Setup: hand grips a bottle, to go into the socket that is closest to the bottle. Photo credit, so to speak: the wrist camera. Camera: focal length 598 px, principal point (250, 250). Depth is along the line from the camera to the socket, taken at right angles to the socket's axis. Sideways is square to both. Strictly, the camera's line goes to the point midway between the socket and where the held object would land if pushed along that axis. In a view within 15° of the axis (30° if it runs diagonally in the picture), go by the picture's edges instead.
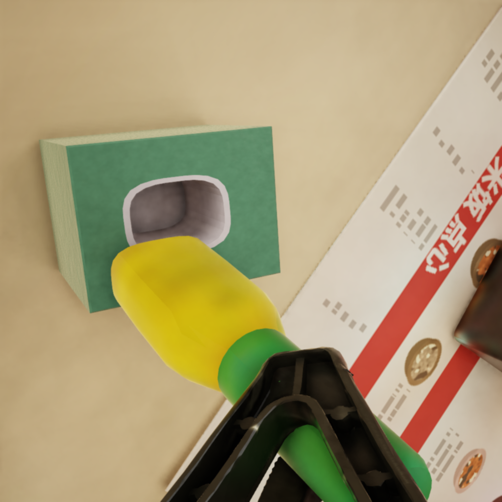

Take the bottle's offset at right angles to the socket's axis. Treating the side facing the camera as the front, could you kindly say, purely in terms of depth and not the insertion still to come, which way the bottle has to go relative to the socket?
Toward the back

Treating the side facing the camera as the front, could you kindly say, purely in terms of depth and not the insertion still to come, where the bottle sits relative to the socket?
In front of it

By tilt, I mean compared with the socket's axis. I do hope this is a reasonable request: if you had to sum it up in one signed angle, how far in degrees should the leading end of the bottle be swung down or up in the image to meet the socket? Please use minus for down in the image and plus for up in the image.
-7°

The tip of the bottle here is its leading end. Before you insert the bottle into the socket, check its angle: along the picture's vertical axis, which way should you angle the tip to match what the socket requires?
Down

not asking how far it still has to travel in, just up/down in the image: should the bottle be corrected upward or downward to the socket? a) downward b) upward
b

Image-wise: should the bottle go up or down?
Up

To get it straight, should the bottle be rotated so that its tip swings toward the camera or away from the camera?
Away from the camera

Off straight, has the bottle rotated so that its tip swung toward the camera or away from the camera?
Toward the camera
